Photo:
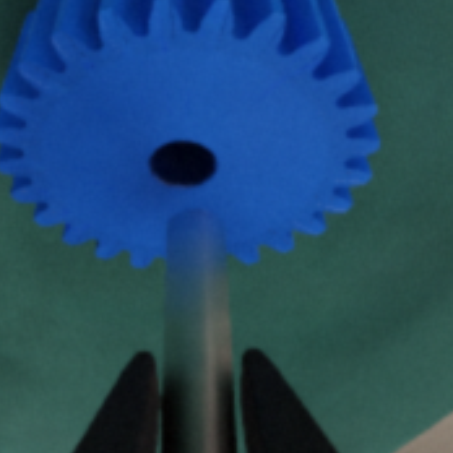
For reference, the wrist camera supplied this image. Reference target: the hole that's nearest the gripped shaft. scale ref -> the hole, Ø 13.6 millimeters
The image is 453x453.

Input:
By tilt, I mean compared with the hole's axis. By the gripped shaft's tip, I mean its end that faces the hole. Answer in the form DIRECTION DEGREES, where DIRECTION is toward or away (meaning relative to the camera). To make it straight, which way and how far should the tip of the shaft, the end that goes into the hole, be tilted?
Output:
away 3
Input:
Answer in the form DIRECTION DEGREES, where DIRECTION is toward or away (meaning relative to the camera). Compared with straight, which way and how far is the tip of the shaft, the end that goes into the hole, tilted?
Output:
toward 3
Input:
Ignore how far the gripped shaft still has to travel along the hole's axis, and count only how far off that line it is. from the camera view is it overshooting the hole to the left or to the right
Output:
to the right
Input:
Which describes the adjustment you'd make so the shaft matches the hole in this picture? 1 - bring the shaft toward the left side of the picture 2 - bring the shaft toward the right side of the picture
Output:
1
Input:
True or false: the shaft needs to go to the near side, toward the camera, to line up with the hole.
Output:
True
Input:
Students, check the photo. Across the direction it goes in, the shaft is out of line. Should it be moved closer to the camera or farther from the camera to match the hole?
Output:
Closer
